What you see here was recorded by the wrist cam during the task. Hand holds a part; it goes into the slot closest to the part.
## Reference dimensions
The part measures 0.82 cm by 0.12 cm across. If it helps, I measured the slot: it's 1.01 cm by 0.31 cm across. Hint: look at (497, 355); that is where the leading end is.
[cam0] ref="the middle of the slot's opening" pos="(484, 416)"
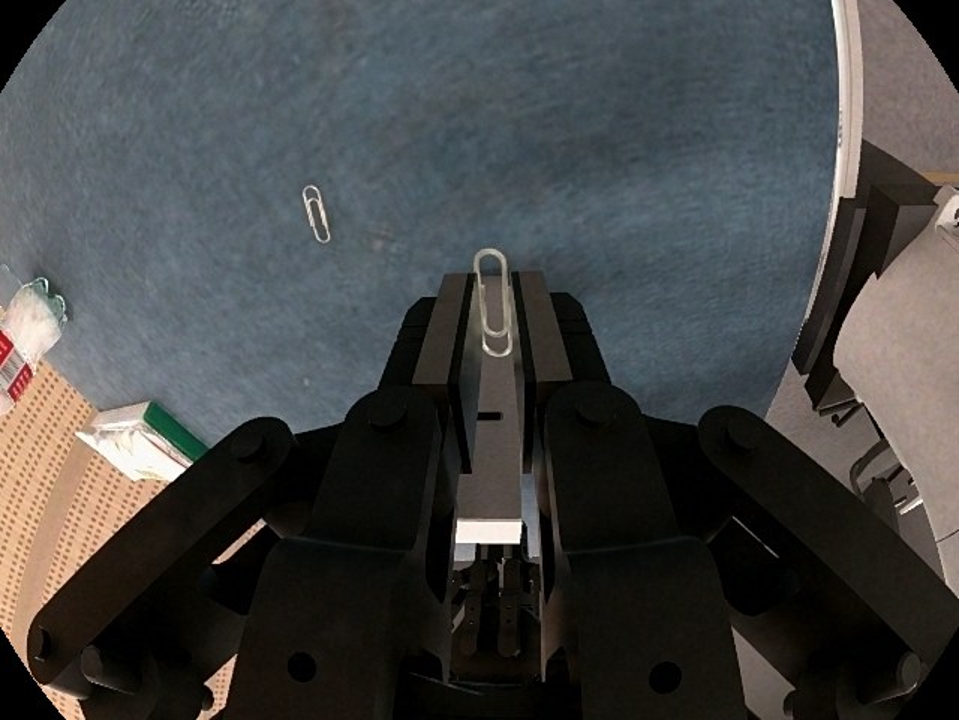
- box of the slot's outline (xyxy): [468, 412, 500, 420]
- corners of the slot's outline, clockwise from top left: (468, 412), (500, 412), (500, 420), (468, 420)
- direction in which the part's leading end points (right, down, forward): [0.07, 0.78, 0.63]
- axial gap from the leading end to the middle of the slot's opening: 28.9 mm
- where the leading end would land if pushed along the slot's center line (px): (500, 420)

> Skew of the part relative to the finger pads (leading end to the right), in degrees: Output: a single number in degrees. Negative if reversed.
0

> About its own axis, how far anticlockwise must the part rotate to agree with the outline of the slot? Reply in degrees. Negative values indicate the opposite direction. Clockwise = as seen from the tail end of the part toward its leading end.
10

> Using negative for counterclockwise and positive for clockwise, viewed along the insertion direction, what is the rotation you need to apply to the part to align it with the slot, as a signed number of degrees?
-10°

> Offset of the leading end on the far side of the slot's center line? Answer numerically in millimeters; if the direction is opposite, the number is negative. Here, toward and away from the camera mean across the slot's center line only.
-2.0

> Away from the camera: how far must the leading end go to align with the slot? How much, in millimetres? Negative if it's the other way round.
2.0

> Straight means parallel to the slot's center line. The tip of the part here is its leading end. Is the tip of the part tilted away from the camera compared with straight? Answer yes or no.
no

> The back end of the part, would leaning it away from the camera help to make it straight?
No

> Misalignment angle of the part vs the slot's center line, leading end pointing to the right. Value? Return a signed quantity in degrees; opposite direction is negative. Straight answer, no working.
0

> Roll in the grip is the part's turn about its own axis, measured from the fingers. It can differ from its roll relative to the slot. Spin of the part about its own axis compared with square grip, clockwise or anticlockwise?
clockwise
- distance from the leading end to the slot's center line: 5.1 mm
